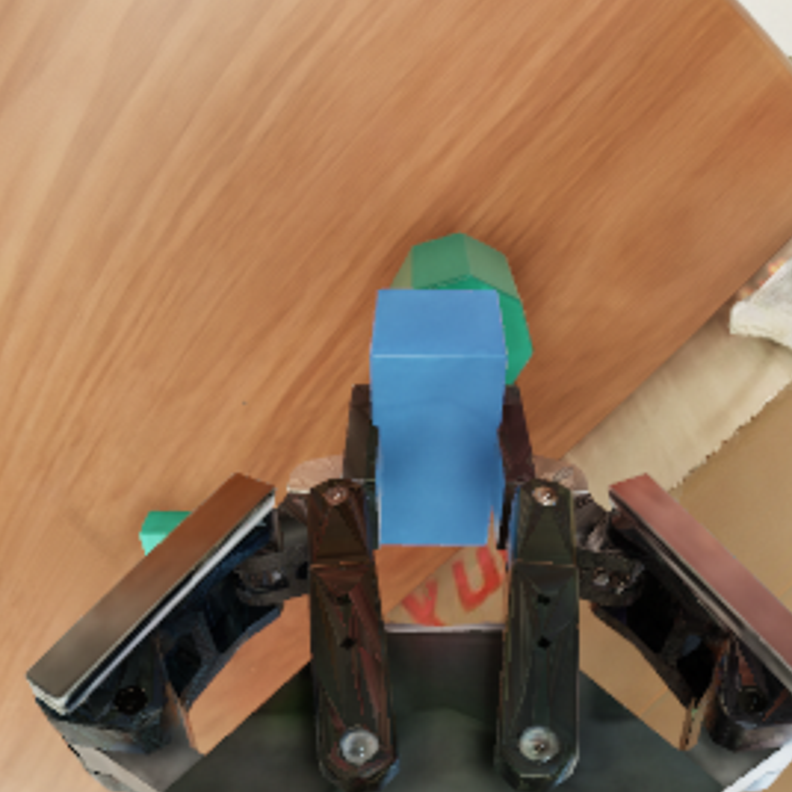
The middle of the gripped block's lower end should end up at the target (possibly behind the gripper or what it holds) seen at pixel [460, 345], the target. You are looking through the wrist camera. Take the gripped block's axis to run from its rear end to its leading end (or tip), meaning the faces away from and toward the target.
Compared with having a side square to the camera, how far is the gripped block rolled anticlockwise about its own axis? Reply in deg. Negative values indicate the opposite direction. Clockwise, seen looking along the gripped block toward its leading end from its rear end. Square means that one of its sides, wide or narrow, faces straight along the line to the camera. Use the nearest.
-2
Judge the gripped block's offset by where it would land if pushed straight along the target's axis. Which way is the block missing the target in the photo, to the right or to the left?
It's missing it to the left.
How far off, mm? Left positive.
7.8 mm
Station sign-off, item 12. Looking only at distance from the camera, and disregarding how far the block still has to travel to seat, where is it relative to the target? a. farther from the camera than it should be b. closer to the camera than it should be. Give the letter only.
a
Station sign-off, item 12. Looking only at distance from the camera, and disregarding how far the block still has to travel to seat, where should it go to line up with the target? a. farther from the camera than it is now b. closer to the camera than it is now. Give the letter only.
b
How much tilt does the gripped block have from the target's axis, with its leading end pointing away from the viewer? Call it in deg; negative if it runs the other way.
-8
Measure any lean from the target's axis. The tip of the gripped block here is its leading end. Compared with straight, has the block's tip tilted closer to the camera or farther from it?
Closer to the camera.
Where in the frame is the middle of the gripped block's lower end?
[434, 387]
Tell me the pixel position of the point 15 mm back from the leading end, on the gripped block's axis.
[435, 423]
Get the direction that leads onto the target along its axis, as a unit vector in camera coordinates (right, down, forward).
[-0.01, -0.53, 0.85]
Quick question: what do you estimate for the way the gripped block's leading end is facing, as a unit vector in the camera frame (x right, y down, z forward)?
[0.00, -0.65, 0.76]
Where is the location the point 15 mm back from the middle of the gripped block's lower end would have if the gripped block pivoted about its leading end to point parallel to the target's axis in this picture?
[436, 416]
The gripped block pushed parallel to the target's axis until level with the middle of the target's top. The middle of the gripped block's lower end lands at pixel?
[434, 376]
